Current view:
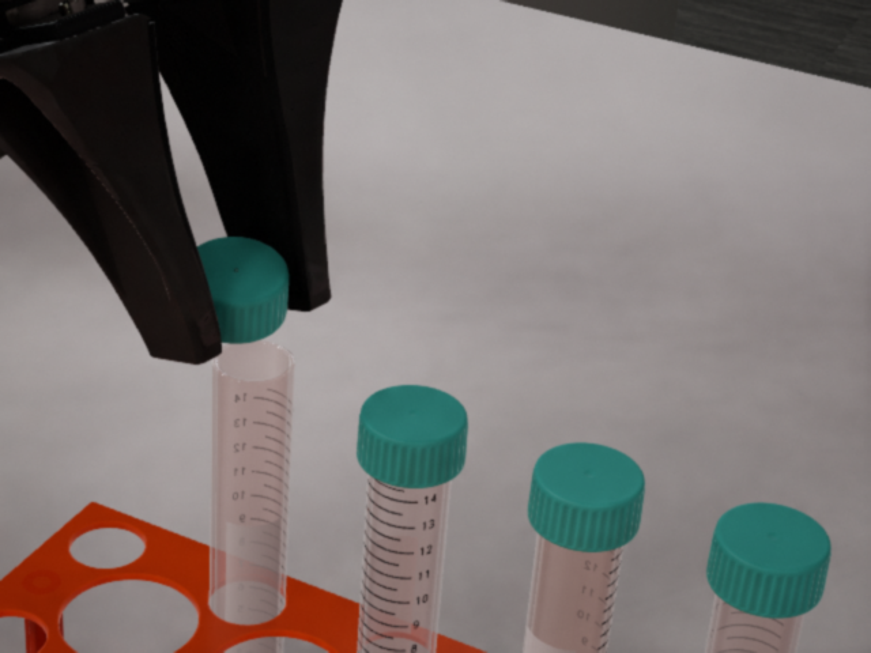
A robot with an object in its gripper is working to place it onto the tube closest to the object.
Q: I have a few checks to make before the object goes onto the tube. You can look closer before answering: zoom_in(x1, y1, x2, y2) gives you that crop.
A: zoom_in(130, 220, 330, 420)
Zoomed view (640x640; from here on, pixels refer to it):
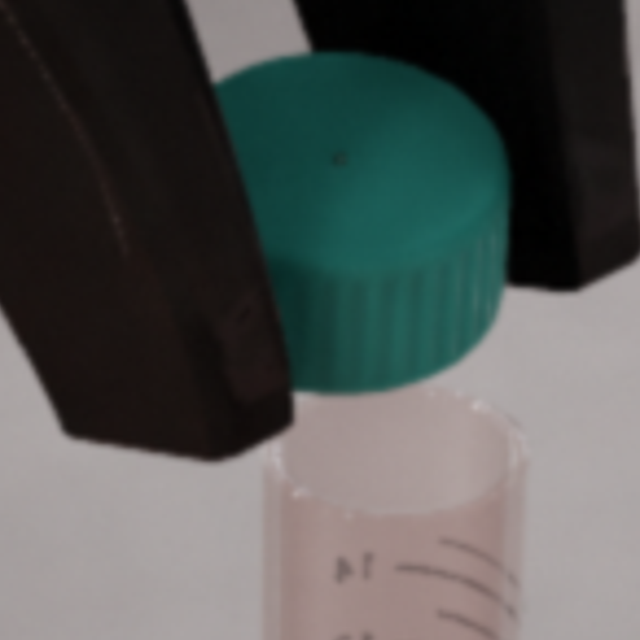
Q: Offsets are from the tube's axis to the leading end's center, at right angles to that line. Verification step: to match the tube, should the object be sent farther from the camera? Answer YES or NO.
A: NO
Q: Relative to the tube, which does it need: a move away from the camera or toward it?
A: toward
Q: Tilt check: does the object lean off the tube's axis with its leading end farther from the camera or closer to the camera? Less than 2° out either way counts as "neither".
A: farther
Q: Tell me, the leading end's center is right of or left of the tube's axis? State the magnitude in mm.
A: left, 4.2 mm
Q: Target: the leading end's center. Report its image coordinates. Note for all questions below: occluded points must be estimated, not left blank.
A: x=332, y=282
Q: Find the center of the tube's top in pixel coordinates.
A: x=396, y=449
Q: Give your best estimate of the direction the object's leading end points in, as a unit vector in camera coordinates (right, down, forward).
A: [-0.12, 0.73, 0.67]
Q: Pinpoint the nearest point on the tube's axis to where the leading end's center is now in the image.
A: x=398, y=345
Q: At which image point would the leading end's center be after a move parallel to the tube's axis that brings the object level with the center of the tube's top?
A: x=330, y=384
